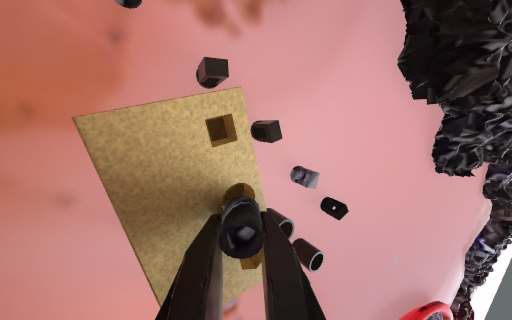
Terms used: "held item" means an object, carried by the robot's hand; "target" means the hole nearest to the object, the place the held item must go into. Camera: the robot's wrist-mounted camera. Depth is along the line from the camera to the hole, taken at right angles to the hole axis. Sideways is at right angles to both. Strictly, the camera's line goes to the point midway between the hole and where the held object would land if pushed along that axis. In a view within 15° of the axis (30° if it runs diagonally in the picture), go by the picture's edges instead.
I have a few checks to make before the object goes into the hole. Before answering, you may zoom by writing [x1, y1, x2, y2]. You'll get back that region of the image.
[190, 150, 300, 260]
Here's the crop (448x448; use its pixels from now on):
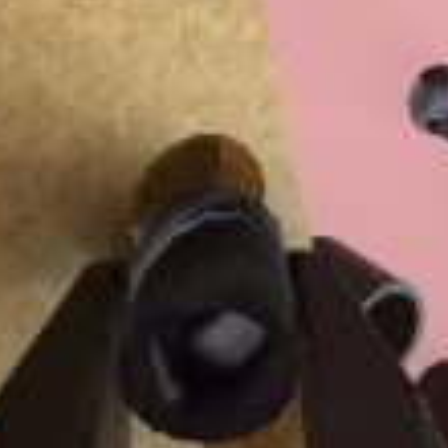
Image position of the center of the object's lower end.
(212,234)
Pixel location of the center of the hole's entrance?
(200,204)
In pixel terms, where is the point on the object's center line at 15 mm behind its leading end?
(210,331)
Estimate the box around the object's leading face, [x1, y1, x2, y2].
[146, 176, 277, 289]
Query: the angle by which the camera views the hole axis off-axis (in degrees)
32 degrees
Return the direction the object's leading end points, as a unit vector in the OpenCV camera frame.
[-0.05, -0.33, 0.94]
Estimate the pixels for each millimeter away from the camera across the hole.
8.1
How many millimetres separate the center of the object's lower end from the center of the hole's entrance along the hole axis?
2.7 mm
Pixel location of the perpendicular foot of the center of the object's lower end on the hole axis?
(210,213)
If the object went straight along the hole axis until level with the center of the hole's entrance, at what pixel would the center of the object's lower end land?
(202,224)
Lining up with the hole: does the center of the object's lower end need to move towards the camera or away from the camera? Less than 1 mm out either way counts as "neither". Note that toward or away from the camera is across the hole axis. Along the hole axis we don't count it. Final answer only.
Towards
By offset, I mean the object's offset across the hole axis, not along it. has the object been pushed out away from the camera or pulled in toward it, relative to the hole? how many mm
pushed out away from the camera, 1.9 mm
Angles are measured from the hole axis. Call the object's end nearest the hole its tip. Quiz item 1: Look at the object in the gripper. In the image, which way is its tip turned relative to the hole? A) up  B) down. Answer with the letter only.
A
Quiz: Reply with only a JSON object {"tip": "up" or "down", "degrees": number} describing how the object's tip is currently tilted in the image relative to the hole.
{"tip": "up", "degrees": 23}
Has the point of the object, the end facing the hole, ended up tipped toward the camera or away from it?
Away from it
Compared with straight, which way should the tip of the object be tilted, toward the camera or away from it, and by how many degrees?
Toward the camera, 10°
